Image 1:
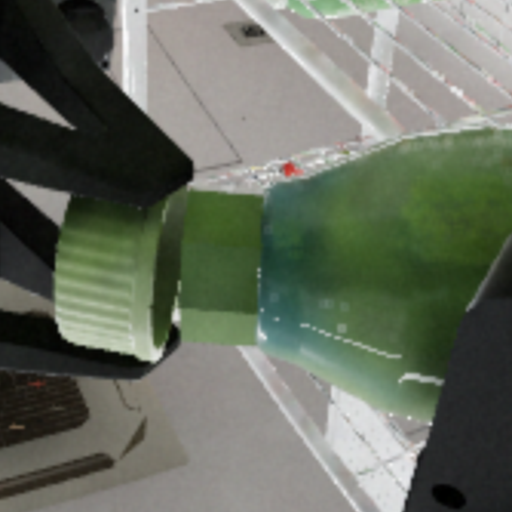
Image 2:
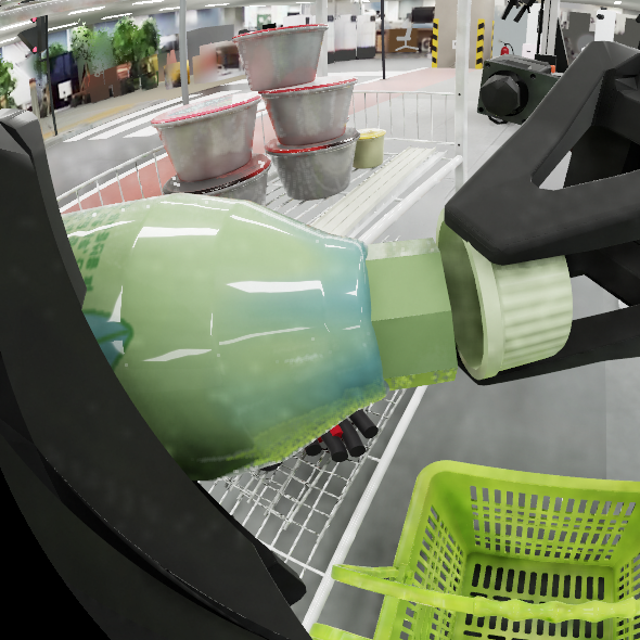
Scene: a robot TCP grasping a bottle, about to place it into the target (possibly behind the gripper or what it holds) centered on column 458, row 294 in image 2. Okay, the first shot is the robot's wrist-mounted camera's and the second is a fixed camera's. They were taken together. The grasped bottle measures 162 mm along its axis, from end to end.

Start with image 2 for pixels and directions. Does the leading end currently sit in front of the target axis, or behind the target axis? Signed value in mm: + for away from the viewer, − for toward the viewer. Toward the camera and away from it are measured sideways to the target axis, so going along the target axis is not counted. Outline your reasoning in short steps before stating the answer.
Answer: Image 2: leading end at (442, 309), target at (458, 294)
Image 1: leading end at (186, 260), target at (168, 266)
Let g be the gap along the axis, d the offset away from image 2's camera, and s the offset downward in image 2
s ≈ 2.1 mm
In image 2 it looks 3.4 mm out along the axis: 0.98 g + 0.22 d = 3.4
In image 1 it looks -1.6 mm across the axis (down is positive): -0.99 d - 0.16 s = -1.6
Solving: g = 3.2 mm, d = 1.3 mm
Answer: 1.3
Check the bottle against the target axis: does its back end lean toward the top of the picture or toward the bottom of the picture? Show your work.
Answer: Leading end at (442, 309)
50 mm back along its center line: (195, 337)
If it were straight, that would be at (188, 354)
The difference has a component of 16.2 px toward the top of the picture
At about 5.53 px/mm, that's 16.2 / 5.53 = 2.9 mm
Its back end leans asin(2.9 / 50) = 3° that way, so its leading end points toward the bottom of the picture
Answer: up
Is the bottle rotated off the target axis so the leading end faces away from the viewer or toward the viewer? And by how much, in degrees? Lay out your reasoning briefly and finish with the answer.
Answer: If it were straight, the bottle would be seen about 80° from end-on
It's seen about 85° from end-on
Its back end leans 85 - 80 = 5° away from the viewer, so its leading end points toward the viewer
Answer: 5° toward
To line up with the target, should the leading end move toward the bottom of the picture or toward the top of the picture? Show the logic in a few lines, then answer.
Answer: Leading end at (442, 309), target at (458, 294)
Gap along the axis ≈ 3.2 mm
Pushed straight in, it lands at (459, 306)
Its miss has a component of 11.5 px toward the bottom of the picture
Scale that way ≈ 5.39 px/mm
Offset = 11.5 / 5.39 = 2.1 mm
Answer: up
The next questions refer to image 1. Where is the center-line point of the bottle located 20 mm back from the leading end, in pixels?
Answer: (305, 268)
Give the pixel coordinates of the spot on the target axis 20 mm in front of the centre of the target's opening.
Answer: (285, 284)
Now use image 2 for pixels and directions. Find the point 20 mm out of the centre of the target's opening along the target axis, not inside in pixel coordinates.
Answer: (351, 315)
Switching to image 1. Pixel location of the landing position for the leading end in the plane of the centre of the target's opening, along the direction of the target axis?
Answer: (167, 257)
